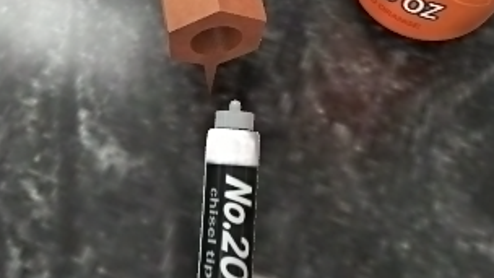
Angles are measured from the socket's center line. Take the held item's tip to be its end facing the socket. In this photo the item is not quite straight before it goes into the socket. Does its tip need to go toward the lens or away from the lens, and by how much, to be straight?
Away from the lens, 15°

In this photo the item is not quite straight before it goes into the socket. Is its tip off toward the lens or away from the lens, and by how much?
Toward the lens, 15°

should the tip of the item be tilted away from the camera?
yes

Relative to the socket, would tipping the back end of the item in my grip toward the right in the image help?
Yes

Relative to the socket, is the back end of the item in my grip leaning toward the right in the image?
No

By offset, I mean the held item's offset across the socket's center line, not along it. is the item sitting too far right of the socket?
yes
